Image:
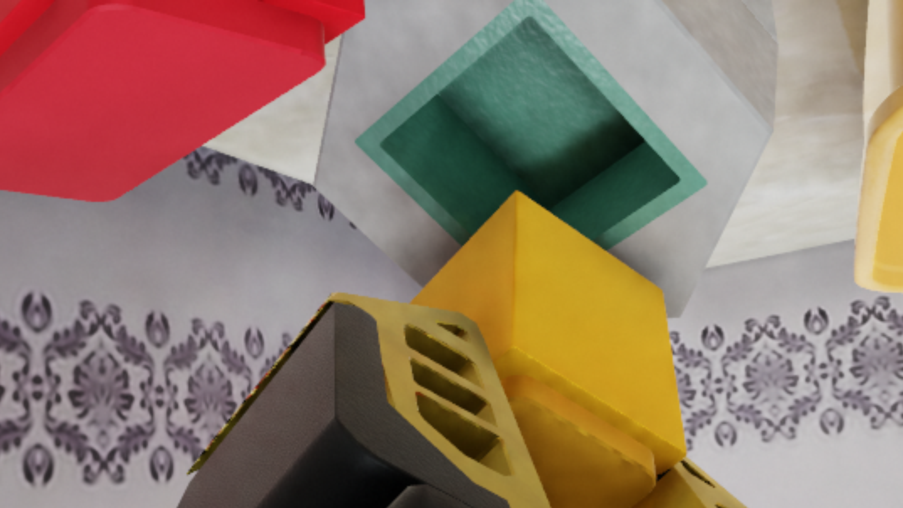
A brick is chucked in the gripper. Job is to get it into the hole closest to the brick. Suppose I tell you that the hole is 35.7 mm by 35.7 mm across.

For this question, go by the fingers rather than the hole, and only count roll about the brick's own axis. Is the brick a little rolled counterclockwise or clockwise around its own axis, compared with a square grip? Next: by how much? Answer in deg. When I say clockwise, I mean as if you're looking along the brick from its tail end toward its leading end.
Clockwise, 2 degrees
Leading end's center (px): (531, 300)
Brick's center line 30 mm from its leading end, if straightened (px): (491, 420)
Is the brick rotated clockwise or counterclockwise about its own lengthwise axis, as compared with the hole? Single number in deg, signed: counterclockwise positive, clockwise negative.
7
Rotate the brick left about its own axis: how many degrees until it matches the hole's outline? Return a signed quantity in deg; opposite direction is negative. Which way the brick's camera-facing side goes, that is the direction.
-7
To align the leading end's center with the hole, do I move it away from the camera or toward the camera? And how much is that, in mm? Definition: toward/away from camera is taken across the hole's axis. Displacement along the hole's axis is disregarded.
Toward, 21.2 mm
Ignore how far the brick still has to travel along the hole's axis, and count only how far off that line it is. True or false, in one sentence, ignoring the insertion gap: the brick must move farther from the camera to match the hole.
False, it must not move farther from the camera.
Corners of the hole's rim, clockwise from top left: (377, 144), (529, 14), (682, 180), (523, 286)
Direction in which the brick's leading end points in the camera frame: [0.02, -0.61, 0.79]
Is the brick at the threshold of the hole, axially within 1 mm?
No
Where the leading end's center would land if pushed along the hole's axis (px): (539, 276)
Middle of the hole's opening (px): (526, 161)
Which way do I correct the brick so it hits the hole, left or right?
left
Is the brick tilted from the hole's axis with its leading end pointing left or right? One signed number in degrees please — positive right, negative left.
-11
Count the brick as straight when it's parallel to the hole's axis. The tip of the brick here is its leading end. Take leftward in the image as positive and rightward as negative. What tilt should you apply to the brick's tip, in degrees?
-11°
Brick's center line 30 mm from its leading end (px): (530, 424)
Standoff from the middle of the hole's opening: 7.1 mm
